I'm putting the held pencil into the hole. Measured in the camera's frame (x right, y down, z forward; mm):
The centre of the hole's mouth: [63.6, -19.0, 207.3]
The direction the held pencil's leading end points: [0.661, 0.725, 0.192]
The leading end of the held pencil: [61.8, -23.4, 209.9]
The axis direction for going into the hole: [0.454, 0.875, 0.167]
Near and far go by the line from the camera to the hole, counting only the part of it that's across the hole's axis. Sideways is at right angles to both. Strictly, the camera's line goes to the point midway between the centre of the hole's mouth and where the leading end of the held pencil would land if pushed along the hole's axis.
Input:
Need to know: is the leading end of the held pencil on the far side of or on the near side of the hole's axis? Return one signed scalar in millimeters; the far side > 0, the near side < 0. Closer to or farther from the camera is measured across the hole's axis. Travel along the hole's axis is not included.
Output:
3.4

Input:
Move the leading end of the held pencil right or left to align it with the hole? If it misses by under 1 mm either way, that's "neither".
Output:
neither

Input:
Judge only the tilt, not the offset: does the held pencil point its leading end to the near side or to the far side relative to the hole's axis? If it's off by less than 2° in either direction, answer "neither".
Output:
far side

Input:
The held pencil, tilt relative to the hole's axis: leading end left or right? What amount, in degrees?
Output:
right, 13°
